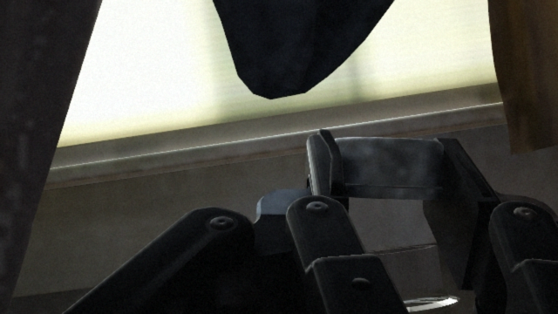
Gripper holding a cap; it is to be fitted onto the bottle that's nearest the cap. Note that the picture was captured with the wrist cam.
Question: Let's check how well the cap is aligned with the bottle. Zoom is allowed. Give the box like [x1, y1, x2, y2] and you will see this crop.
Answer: [320, 130, 490, 300]
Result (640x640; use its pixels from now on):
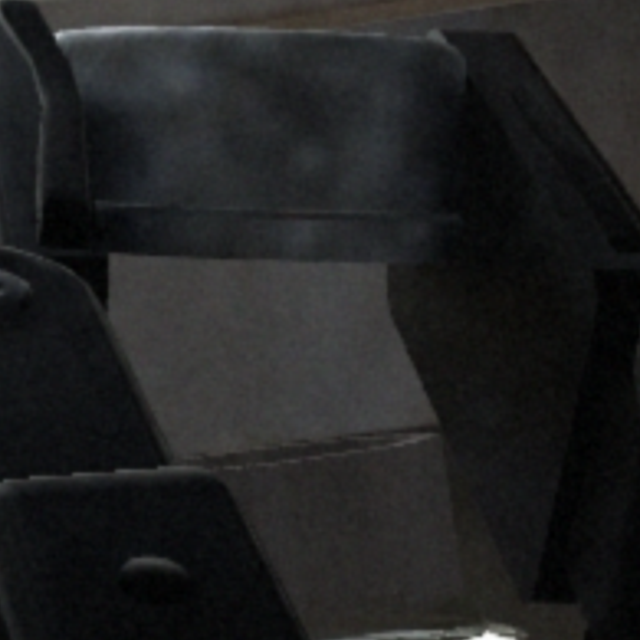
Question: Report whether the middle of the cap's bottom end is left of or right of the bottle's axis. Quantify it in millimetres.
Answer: 0.5 mm right
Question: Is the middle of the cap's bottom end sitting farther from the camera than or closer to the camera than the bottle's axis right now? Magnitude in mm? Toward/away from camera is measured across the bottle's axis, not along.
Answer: Hard to tell from this view: probably between 9.0 mm closer and 8.0 mm farther. I'd look again from closer, or from another side.
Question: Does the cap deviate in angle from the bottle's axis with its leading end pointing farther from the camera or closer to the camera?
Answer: Farther
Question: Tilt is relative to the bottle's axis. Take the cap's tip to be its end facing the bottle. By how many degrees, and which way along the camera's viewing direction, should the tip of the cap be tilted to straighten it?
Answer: 3.7° toward the camera
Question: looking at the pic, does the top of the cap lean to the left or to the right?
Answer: right
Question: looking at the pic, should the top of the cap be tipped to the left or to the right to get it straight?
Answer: left
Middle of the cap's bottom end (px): (241, 251)
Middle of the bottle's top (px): (263, 455)
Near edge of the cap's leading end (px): (240, 260)
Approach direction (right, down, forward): [0.12, 0.99, -0.11]
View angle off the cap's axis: 87.8°
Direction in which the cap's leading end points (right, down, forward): [-0.03, 1.00, -0.02]
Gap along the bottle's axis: 13.5 mm
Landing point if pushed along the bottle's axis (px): (270, 456)
